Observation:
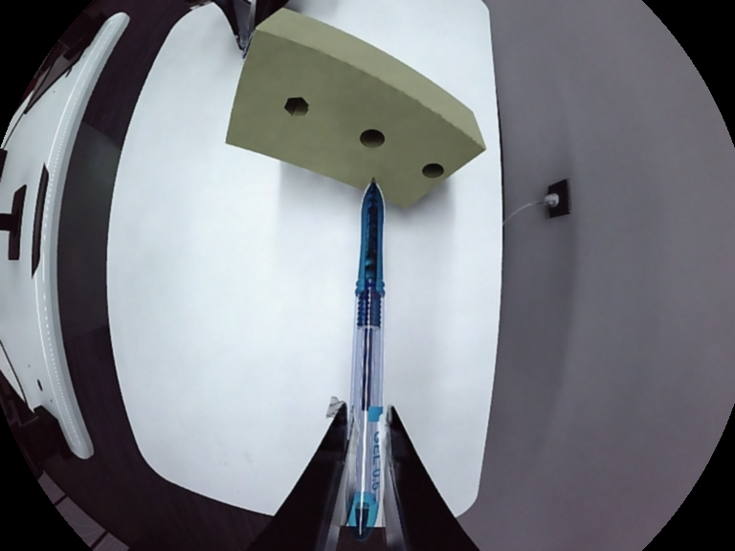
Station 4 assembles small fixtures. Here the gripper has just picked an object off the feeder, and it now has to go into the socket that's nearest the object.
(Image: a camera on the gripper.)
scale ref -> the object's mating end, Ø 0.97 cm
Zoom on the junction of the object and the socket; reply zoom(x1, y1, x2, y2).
zoom(280, 90, 440, 250)
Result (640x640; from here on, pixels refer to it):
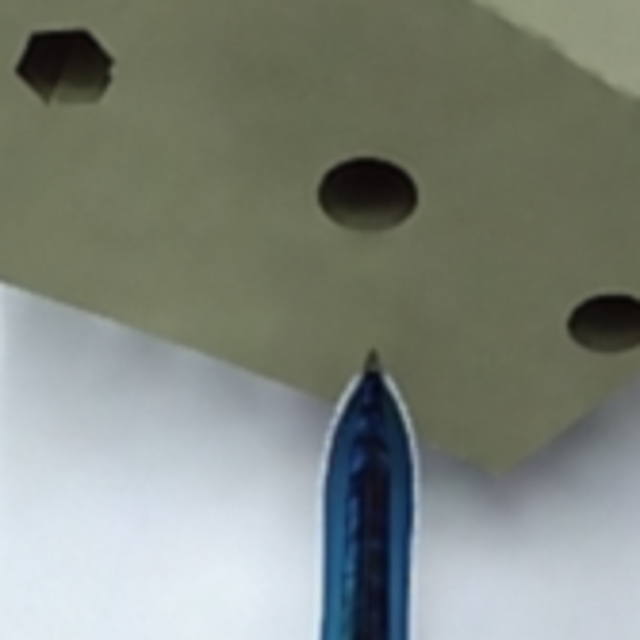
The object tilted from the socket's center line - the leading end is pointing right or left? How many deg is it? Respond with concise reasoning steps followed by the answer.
Leading end at (373, 349)
30 mm back along its center line: (366, 566)
If it were straight, that would be at (362, 578)
The difference has a component of 3.1 px right
At about 10.36 px/mm, that's 3.1 / 10.36 = 0.3 mm
Its tail end leans asin(0.3 / 30) = 1° that way, so its leading end points left
Answer: 1° left
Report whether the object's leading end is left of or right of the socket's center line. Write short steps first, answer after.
Leading end at (373, 349), socket at (367, 196)
Gap along the axis ≈ 27.3 mm
Pushed straight in, it lands at (380, 197)
Its miss has a component of 12.6 px right
Scale that way ≈ 7.87 px/mm
Offset = 12.6 / 7.87 = 1.6 mm
Answer: right
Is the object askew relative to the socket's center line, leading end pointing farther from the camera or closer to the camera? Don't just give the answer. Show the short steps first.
If it were straight, the object would be seen about 48° from end-on
It's seen about 44° from end-on
Its tail end leans 48 - 44 = 4° closer to the camera, so its leading end points farther from the camera
Answer: farther
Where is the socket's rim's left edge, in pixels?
(317, 193)
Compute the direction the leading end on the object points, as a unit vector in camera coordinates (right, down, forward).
[0.03, -0.90, 0.43]
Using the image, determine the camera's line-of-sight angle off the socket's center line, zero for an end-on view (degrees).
39
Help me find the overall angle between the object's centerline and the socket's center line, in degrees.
4
